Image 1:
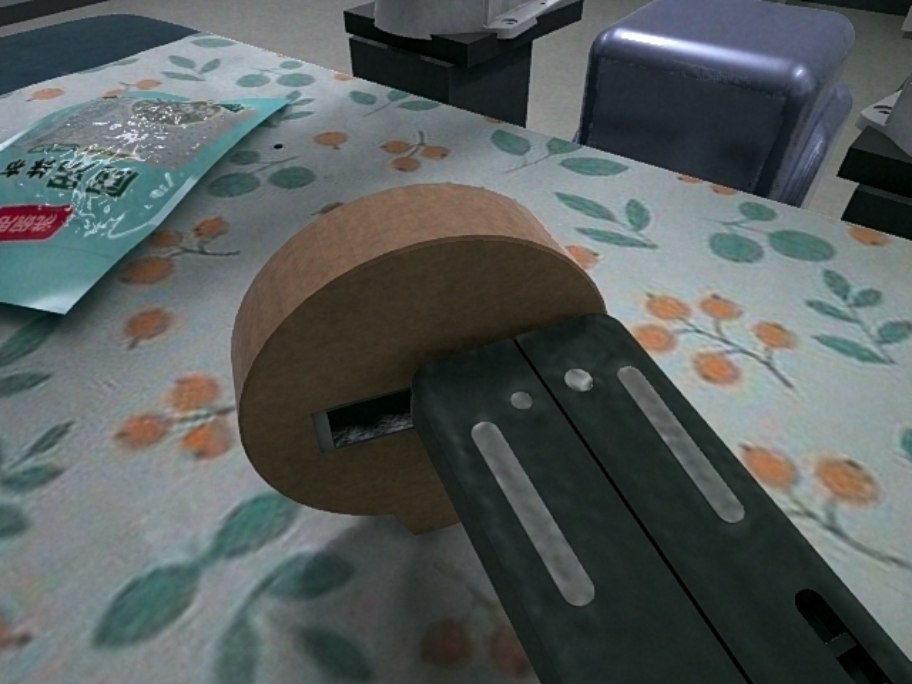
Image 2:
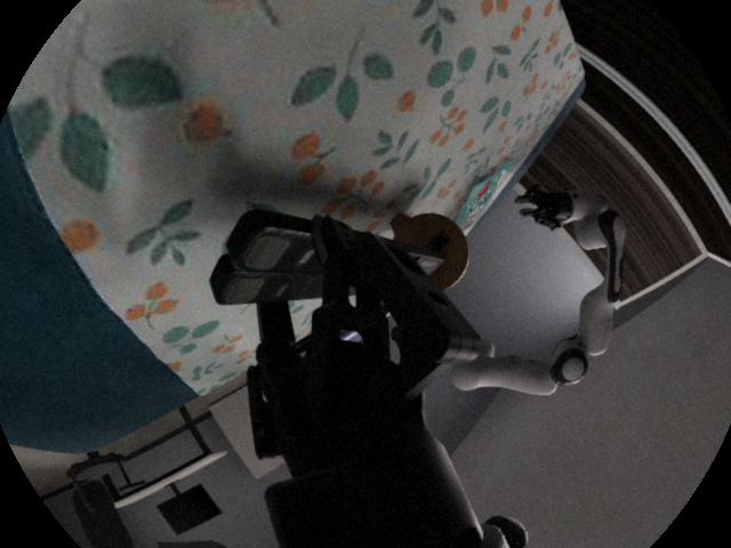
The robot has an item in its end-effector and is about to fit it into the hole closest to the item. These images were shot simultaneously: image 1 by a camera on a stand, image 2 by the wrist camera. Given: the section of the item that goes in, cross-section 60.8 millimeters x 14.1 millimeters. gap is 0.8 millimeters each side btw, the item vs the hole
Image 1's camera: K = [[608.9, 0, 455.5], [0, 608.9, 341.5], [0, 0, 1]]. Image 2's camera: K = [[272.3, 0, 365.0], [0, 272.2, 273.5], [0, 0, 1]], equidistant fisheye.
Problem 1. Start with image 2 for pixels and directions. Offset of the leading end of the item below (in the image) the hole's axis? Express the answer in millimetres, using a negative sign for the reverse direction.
24.8

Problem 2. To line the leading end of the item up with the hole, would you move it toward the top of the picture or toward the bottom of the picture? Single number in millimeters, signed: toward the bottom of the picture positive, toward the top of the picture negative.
-24.8

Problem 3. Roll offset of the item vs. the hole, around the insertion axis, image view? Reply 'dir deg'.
cw 2.0

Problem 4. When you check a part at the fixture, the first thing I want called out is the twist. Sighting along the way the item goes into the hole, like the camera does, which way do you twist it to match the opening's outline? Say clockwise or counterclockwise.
counterclockwise

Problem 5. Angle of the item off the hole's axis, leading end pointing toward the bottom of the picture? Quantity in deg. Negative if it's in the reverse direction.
0.8

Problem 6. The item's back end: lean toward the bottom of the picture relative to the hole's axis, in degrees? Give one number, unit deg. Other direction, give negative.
-0.8

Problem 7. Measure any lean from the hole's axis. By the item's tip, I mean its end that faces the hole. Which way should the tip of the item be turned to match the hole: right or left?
Left

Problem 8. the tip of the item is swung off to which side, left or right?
right
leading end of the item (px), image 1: (508, 354)
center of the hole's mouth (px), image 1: (439, 401)
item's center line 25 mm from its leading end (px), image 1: (556, 426)
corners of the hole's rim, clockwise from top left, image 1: (326, 410), (542, 356), (537, 392), (334, 447)
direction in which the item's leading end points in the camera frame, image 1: [-0.42, -0.70, 0.58]
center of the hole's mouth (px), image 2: (428, 252)
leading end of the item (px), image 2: (426, 271)
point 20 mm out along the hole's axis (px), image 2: (424, 251)
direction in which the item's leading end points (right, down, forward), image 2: [0.56, 0.01, 0.83]
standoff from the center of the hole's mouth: 4.5 mm
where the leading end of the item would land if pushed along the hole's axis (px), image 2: (426, 271)
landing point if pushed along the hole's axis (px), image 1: (501, 343)
